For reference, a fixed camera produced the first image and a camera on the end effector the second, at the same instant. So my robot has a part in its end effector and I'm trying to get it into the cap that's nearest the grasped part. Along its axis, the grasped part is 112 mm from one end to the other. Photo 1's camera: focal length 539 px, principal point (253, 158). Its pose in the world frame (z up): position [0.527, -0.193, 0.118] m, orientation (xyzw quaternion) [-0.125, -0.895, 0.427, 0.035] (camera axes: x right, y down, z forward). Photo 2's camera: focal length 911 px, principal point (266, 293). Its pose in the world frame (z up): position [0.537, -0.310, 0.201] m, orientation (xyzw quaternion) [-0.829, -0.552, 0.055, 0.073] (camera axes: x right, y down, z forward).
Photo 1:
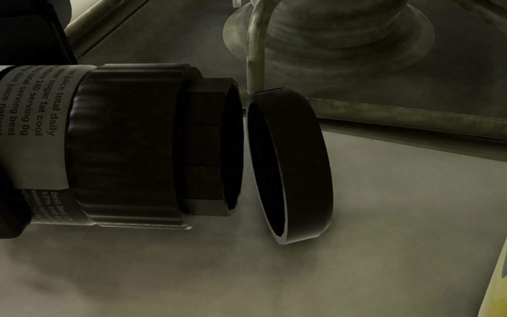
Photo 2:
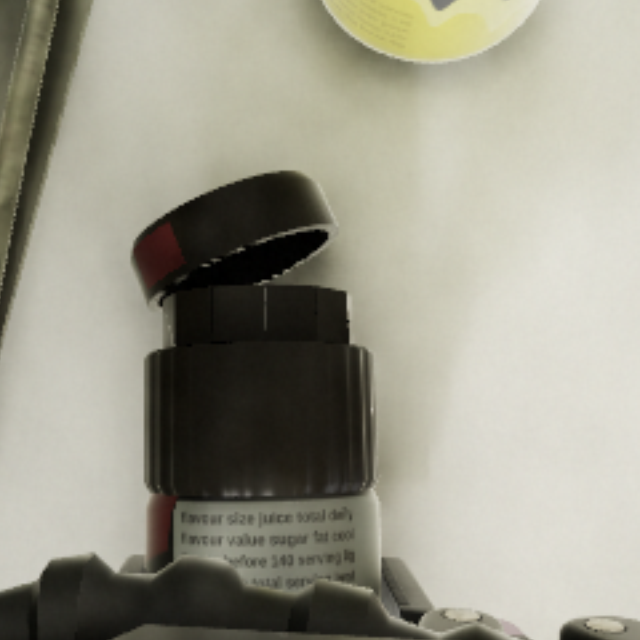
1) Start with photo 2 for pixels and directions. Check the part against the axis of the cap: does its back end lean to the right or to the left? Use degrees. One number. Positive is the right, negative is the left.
-21.5
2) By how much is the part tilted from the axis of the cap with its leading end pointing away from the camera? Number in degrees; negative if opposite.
-0.4
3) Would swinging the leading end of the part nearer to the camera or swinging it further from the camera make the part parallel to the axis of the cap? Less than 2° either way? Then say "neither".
neither
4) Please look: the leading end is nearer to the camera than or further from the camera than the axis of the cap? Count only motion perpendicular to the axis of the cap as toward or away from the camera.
Nearer
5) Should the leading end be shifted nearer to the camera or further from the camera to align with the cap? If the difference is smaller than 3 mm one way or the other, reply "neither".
Further
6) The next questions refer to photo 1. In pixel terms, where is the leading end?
(233, 147)
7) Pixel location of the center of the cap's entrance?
(264, 169)
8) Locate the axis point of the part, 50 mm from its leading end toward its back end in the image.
(51, 144)
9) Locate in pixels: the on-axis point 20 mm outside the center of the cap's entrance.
(192, 184)
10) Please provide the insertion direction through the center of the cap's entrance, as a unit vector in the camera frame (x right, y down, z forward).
[0.97, -0.20, 0.17]
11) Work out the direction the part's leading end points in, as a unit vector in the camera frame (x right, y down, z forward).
[0.99, 0.02, -0.14]
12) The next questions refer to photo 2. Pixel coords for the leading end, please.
(258, 299)
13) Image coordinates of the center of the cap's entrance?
(244, 270)
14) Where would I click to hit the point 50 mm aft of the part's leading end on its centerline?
(263, 572)
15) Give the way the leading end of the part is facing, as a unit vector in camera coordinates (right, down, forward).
[-0.02, -0.99, 0.15]
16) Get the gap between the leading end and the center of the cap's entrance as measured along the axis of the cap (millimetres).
7.9 mm
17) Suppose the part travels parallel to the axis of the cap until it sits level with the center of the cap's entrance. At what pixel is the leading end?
(242, 261)
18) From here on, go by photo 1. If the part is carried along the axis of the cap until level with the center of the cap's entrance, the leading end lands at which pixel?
(263, 141)
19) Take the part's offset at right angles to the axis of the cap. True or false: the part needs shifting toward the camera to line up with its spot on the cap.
False
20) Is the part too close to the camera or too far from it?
Too close
